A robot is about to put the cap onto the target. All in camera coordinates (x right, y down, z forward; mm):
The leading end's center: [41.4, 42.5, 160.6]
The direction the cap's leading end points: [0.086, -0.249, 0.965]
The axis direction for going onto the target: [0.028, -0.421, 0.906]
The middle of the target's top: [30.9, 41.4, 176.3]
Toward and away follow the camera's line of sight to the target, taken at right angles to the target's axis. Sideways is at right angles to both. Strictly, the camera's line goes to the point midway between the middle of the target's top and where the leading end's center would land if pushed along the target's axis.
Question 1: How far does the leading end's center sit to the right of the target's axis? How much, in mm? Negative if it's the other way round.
12

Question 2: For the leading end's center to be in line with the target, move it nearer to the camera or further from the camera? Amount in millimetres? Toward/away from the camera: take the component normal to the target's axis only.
2 mm further

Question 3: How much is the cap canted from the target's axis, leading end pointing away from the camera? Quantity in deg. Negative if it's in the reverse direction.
11

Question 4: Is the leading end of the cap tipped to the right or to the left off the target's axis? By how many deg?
0 deg
